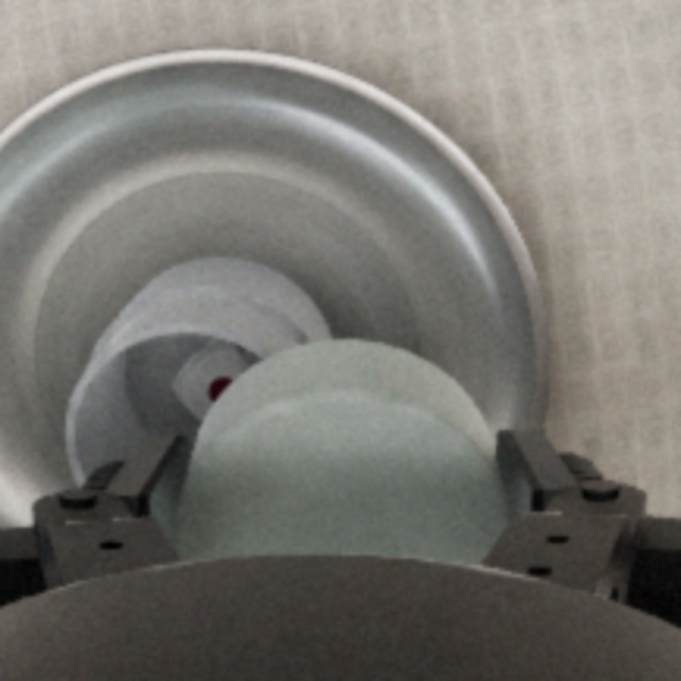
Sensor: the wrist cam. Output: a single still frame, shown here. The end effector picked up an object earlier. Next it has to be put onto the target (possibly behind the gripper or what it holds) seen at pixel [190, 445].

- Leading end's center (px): (343, 477)
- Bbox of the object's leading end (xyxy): [193, 340, 494, 599]
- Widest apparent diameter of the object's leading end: 302 px
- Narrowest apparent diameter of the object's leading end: 260 px
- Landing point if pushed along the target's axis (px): (343, 469)
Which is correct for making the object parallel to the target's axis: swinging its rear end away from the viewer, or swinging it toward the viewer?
Toward
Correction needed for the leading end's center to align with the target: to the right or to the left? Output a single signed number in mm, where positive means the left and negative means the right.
27
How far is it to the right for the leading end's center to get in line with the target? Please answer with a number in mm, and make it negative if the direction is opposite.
-27
